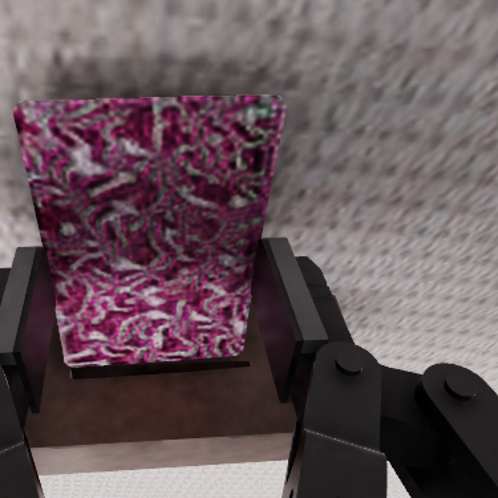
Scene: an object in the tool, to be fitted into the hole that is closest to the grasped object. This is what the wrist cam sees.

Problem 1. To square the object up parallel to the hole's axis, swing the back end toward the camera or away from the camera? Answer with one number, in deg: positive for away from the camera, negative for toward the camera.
-8.6

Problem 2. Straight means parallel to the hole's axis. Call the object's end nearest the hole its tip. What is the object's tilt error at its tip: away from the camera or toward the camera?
The tip is off by 8.6° toward the camera.

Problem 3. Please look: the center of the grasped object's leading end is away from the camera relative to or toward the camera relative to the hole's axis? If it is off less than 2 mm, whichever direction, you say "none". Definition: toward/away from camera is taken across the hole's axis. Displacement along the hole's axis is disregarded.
none

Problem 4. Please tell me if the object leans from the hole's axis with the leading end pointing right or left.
Right

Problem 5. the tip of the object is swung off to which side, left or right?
right

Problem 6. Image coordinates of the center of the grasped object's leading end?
(154, 361)

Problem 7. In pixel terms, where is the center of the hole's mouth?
(161, 369)

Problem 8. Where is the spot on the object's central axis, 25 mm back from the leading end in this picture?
(153, 307)

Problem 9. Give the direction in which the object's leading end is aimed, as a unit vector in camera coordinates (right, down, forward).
[0.01, 0.75, 0.66]

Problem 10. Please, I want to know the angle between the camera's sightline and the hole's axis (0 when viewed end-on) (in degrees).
27.9 degrees

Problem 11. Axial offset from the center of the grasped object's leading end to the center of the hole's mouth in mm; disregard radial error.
5.8 mm

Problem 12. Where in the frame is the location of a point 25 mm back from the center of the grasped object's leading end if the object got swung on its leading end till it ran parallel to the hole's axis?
(157, 318)

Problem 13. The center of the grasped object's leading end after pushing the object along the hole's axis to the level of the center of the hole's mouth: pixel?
(154, 370)
